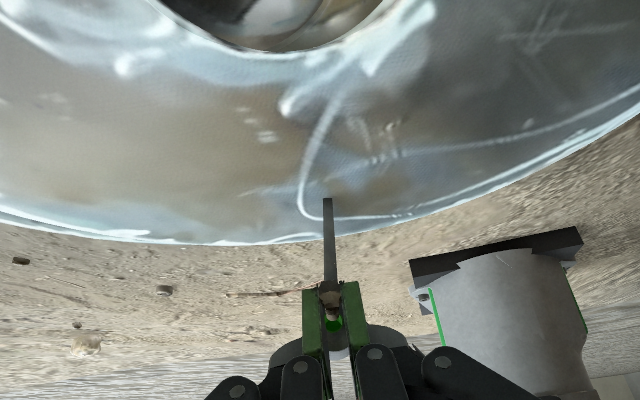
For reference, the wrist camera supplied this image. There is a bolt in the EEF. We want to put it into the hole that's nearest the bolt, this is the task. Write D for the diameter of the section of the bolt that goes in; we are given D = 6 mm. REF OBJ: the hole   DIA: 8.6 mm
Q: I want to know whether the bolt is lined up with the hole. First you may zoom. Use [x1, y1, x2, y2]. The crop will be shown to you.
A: [280, 270, 380, 370]
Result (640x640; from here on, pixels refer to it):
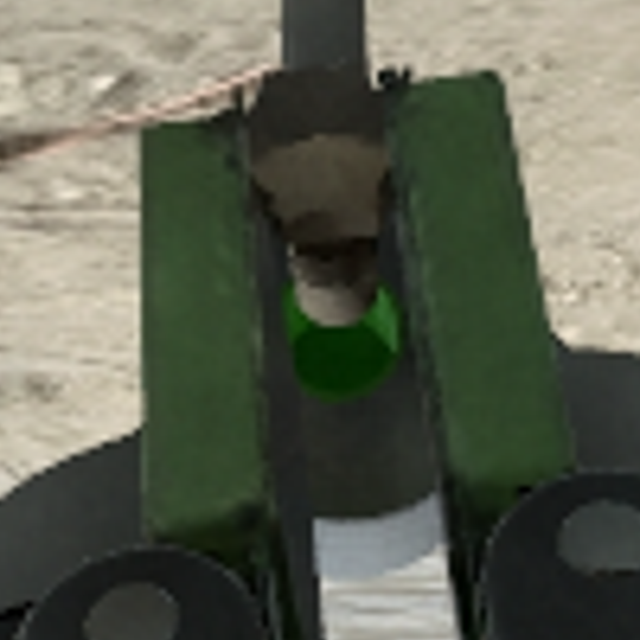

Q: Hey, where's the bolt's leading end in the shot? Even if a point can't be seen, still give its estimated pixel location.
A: (337, 287)

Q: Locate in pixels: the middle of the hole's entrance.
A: (336, 330)

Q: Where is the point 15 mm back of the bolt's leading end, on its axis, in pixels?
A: (327, 201)

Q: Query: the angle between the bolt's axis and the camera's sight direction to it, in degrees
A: 21

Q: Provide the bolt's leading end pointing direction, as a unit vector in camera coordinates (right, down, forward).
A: [0.07, 0.62, 0.78]

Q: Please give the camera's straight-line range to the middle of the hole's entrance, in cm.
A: 18.2 cm

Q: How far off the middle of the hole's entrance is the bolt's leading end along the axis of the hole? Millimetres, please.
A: Can't tell exactly when looking along the axis: about 0 to 17 mm. A look from the side would help.

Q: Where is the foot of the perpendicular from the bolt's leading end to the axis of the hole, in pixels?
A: (335, 322)

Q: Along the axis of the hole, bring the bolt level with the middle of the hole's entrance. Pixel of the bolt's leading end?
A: (338, 296)

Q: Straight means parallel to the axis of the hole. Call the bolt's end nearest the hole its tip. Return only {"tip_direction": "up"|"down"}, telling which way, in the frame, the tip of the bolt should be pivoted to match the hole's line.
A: {"tip_direction": "up"}

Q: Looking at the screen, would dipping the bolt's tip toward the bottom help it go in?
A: No

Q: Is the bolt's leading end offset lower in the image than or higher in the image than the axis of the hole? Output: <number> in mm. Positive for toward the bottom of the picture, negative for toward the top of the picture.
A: -2.4

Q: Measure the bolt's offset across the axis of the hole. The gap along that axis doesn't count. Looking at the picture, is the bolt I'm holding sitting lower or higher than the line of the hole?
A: higher

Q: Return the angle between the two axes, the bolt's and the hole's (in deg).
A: 8
